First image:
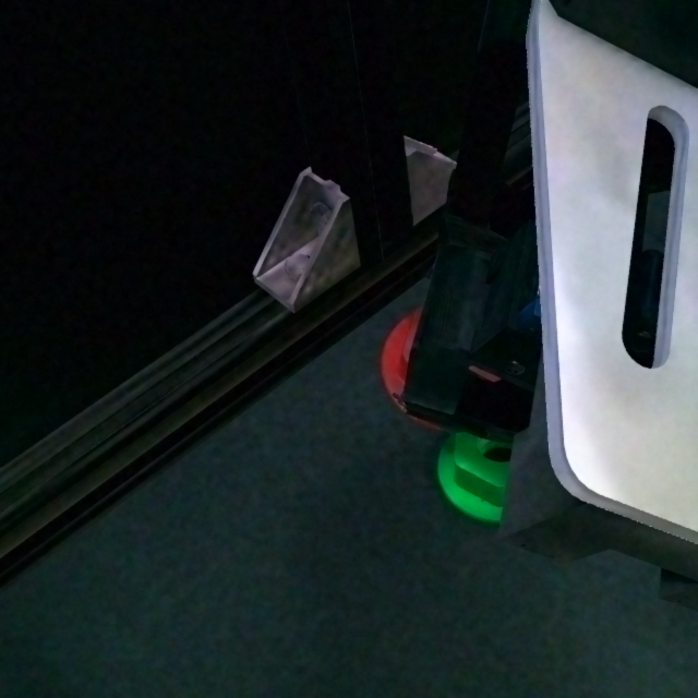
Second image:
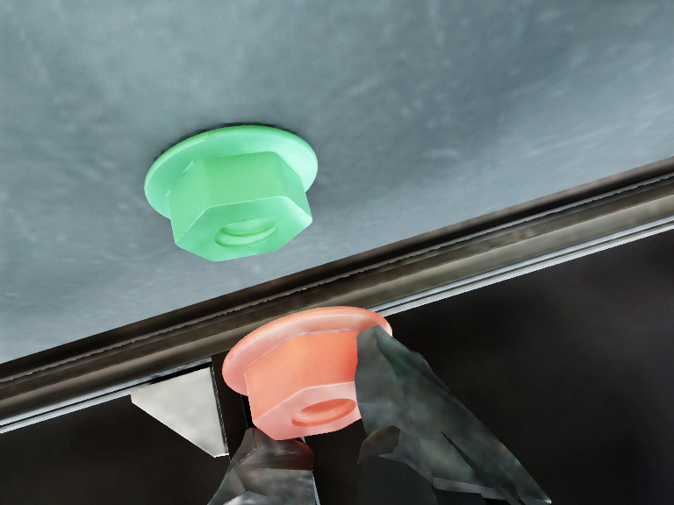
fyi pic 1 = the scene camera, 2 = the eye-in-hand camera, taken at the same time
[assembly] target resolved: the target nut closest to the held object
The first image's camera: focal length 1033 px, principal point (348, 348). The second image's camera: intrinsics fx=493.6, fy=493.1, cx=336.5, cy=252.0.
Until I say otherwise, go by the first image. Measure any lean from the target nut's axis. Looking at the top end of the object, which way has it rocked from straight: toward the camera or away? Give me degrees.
Toward the camera, 12°
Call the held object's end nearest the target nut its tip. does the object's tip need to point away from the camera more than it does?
no
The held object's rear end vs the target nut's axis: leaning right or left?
Right
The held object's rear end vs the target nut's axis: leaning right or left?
Right
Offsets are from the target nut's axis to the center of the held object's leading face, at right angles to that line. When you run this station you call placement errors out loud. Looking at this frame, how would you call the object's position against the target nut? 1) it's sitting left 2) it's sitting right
1
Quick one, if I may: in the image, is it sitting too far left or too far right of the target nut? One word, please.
left
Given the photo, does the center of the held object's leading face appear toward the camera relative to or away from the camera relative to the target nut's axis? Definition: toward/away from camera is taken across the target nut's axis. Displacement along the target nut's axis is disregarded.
Away
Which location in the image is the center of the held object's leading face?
(450, 368)
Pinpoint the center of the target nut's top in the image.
(500, 441)
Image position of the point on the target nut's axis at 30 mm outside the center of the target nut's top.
(499, 368)
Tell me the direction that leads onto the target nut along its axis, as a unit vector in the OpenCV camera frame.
[0.12, 0.65, 0.75]
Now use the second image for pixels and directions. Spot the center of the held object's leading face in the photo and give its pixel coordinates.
(308, 352)
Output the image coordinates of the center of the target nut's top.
(247, 234)
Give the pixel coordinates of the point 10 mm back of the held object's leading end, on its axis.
(320, 399)
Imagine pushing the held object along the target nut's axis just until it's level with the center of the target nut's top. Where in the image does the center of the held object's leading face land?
(282, 249)
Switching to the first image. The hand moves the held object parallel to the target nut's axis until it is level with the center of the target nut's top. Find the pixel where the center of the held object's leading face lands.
(454, 423)
